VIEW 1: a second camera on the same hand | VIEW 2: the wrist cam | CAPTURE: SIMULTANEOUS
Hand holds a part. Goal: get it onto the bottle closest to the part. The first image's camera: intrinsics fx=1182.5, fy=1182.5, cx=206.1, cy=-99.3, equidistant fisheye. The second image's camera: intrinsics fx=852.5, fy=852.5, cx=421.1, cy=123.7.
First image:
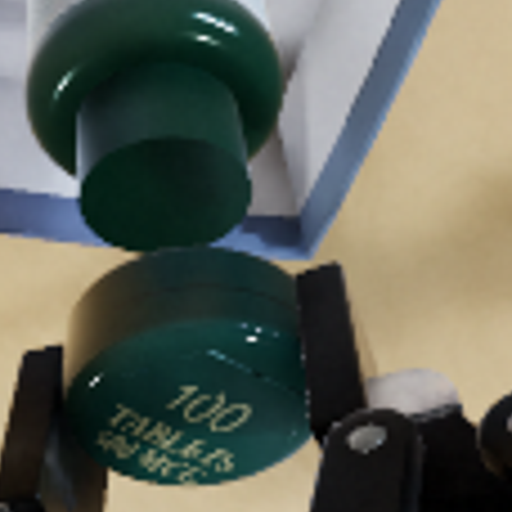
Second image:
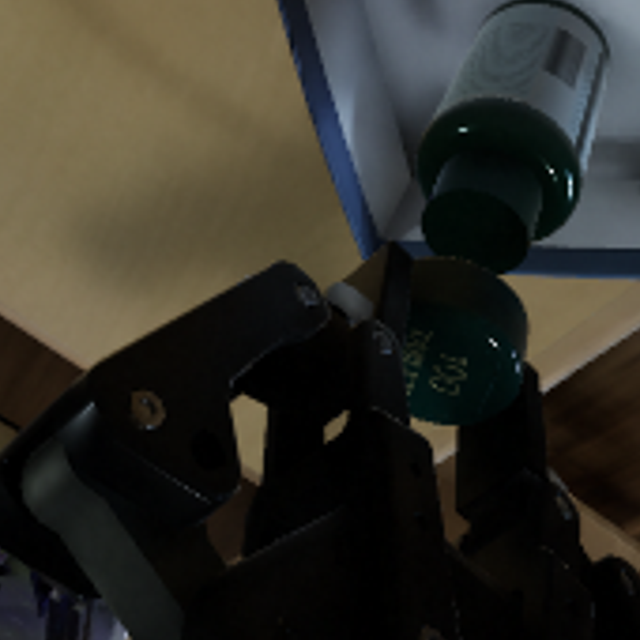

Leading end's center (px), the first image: [190, 331]
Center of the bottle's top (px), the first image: [165, 199]
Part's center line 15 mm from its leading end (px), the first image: [198, 404]
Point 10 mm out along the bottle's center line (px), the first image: [170, 241]
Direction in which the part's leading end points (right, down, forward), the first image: [-0.09, -0.46, 0.89]
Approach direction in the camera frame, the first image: [-0.10, -0.54, 0.84]
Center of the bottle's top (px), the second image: [474, 234]
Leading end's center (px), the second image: [450, 316]
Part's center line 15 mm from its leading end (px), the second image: [437, 361]
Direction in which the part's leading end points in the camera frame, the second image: [0.22, -0.51, 0.83]
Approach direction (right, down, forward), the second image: [0.29, -0.54, 0.79]
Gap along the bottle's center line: 30.3 mm
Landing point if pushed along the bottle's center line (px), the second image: [479, 238]
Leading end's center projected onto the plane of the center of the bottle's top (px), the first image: [174, 195]
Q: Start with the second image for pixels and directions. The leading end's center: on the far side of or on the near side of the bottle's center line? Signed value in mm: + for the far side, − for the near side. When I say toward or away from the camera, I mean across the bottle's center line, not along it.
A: 0.6
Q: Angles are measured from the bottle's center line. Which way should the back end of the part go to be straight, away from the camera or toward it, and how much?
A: Away from the camera, 4.2 degrees.
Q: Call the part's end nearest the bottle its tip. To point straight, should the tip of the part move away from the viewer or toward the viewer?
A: toward
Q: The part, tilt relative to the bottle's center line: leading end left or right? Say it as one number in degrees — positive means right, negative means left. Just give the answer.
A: -3.4
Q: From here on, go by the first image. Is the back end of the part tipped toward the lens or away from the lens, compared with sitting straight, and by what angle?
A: Toward the lens, 5.4°
